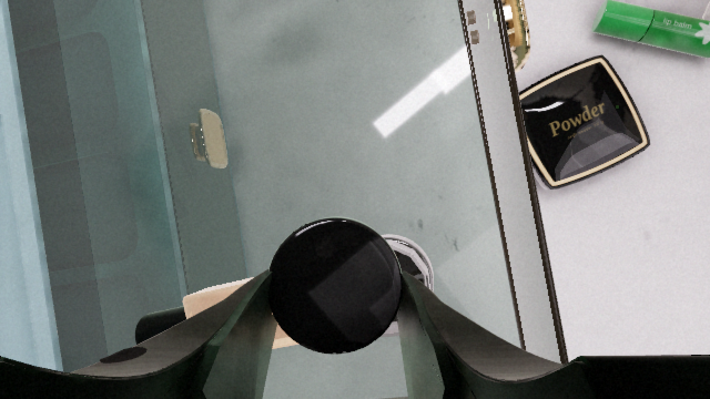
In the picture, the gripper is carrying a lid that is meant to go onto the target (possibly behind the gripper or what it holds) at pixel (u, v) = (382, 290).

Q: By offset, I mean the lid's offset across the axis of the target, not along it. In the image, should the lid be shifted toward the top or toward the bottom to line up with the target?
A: Toward the bottom
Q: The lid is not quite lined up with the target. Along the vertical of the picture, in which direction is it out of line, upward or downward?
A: Upward
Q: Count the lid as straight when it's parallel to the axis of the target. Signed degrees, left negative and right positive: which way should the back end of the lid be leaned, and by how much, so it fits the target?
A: -11°
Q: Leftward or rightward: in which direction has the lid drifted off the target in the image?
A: Leftward
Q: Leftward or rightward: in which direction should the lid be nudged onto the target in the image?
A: Rightward
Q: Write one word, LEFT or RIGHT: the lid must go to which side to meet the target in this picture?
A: RIGHT
